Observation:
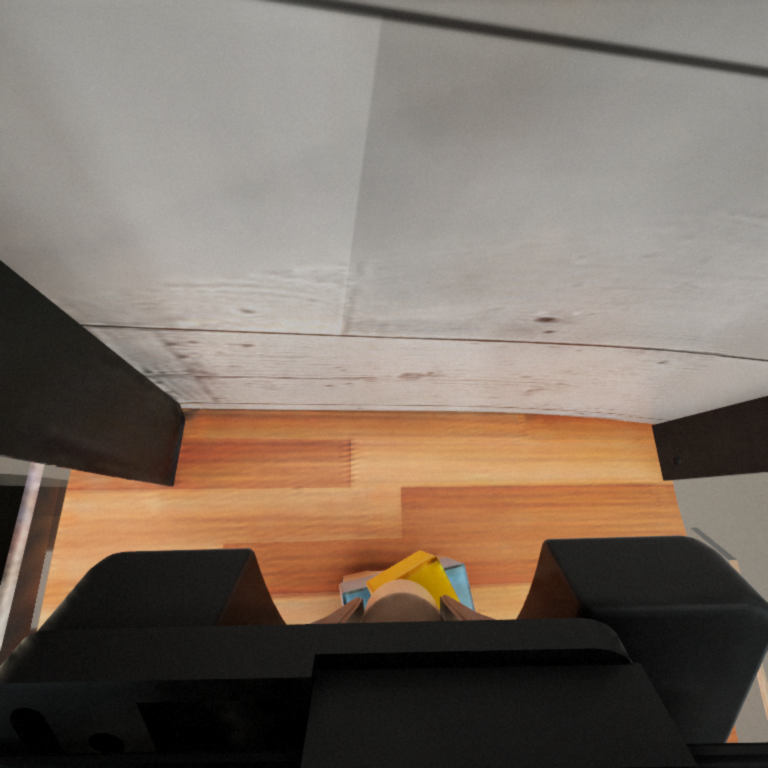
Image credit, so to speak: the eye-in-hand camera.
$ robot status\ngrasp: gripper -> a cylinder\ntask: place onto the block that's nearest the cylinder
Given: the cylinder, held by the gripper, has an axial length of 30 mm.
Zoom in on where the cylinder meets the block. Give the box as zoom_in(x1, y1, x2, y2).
zoom_in(280, 500, 520, 740)
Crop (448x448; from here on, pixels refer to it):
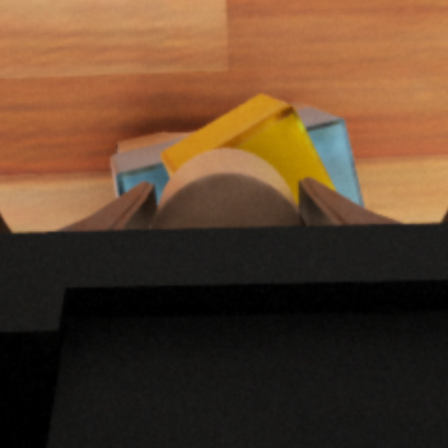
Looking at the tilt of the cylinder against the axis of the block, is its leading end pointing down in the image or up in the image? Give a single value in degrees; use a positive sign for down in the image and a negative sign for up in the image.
+1
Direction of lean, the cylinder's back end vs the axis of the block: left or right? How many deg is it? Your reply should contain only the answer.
11° left
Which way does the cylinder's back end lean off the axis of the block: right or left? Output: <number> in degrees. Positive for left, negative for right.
+11
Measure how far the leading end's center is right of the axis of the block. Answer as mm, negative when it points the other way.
-10
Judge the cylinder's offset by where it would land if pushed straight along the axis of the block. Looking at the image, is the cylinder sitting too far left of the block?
Yes
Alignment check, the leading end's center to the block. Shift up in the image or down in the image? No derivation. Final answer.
Up
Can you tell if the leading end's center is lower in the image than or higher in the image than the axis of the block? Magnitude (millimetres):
3 mm lower
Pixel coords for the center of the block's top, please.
(267, 204)
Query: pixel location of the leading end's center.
(227, 226)
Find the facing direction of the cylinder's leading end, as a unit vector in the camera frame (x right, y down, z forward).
[0.04, 0.31, 0.95]
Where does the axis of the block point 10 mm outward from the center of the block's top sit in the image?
(279, 216)
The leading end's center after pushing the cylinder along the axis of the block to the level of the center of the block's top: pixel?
(222, 220)
